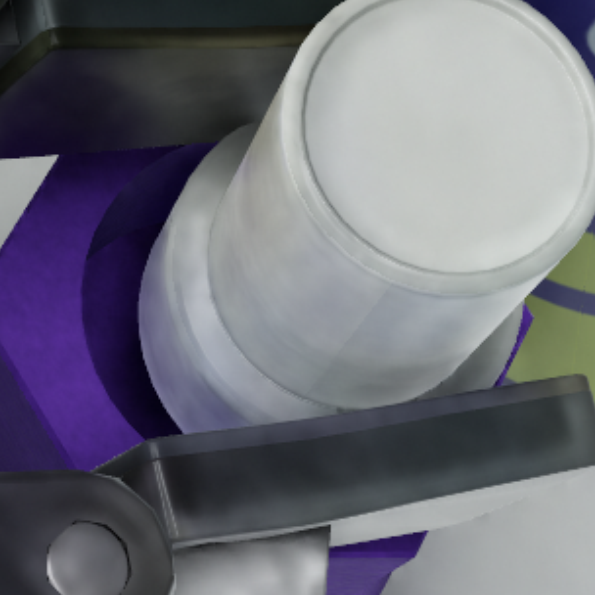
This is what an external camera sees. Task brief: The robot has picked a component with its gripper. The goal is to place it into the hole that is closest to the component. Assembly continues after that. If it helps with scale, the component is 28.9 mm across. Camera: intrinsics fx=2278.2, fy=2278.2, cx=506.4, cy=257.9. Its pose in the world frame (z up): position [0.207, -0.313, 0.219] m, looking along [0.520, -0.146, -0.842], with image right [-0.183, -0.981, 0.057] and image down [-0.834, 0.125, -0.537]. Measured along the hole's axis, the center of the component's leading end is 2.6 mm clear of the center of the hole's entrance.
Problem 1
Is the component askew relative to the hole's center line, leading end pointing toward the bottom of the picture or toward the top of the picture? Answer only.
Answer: Up
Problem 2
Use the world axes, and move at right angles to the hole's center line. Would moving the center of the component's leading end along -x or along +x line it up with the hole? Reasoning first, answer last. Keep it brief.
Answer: Move right ≈ -3.5 mm, along [-0.10, -0.96, -0.27]
Move toward the bottom of the picture ≈ -1.5 mm, along [-0.96, 0.16, -0.24]
x: -3.5 × -0.1 + -1.5 × -0.96 = 1.8 mm
=> +x
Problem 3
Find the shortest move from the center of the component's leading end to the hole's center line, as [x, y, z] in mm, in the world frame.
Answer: [1.8, 3.1, 1.3]
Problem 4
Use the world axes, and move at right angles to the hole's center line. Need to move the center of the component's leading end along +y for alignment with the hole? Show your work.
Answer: Move right ≈ -3.5 mm, along [-0.10, -0.96, -0.27]
Move toward the bottom of the picture ≈ -1.5 mm, along [-0.96, 0.16, -0.24]
y: -3.5 × -0.96 + -1.5 × 0.16 = 3.1 mm
=> Yes
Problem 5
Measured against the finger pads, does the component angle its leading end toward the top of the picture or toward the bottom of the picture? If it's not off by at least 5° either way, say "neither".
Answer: neither
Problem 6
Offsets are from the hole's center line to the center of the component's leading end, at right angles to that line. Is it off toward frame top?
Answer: No
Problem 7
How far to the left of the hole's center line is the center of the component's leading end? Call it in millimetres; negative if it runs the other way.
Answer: -3.5
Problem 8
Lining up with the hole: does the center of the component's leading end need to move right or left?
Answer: Left
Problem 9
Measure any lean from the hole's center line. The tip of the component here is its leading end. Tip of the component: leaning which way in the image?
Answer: Right
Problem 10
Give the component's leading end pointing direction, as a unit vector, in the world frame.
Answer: [0.30, 0.16, -0.94]
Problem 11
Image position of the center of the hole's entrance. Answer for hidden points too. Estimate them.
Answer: [264, 307]
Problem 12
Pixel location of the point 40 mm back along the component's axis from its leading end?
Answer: [427, 166]
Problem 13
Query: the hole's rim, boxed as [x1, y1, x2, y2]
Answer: [81, 135, 439, 489]
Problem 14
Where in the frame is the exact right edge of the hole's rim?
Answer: [441, 325]
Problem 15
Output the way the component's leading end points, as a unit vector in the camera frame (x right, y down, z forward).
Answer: [-0.26, 0.28, 0.92]
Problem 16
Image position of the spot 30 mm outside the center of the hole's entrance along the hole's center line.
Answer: [365, 189]
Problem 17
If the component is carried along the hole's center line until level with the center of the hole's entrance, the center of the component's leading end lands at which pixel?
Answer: [306, 329]
